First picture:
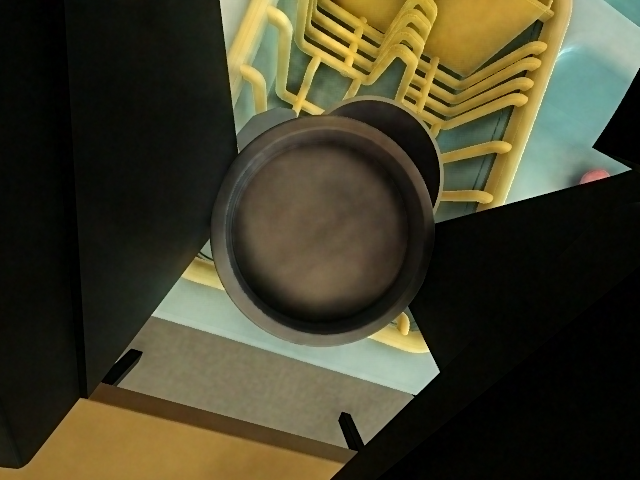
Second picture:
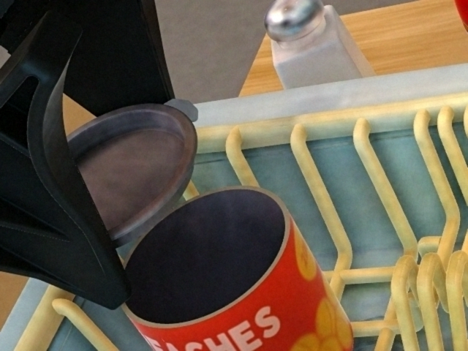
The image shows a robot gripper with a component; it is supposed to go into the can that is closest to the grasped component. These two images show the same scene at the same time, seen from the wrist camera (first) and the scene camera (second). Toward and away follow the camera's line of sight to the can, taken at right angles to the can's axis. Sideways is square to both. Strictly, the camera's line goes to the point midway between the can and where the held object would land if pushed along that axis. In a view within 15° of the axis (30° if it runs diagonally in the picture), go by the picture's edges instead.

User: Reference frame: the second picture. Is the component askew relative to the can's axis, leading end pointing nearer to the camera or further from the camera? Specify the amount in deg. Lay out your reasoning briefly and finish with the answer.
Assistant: Leading end at (116, 190)
10 mm back along its center line: (101, 169)
If it were straight, that would be at (101, 169)
The difference has a component of 0.5 px nearer to the camera
At about 1.61 px/mm, that's 0.5 / 1.61 = 0.3 mm
Its tail end leans asin(0.3 / 10) = 2° that way, so its leading end points further from the camera
=> 2 deg further
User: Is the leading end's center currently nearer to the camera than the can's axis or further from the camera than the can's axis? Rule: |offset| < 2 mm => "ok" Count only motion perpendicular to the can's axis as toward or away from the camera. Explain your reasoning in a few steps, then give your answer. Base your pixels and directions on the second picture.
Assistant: The second picture: leading end at (116, 190), can at (202, 254)
The first picture: leading end at (326, 232), can at (373, 176)
Let g be the gap along the axis, d the offset away from the second picture's camera, and s the offset to the right in the second picture
s ≈ -12.0 mm
In the second picture it looks 33.4 mm out along the axis: 0.8 g + 0.6 d + 0.01 s = 33.4
In the first picture it looks -19.8 mm out along the axis: 0.42 g - 0.91 d + 0.06 s = -19.8
Solving: g = 19.4 mm, d = 29.9 mm
=> further
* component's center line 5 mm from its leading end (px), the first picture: (330, 233)
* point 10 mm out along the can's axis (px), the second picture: (189, 233)
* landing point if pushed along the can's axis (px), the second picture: (143, 230)
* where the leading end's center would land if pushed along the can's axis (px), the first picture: (314, 231)
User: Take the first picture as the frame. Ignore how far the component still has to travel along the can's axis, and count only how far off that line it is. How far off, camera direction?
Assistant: 28.7 mm too close to the camera.
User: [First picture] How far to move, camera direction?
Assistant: 28.7 mm away from the camera.
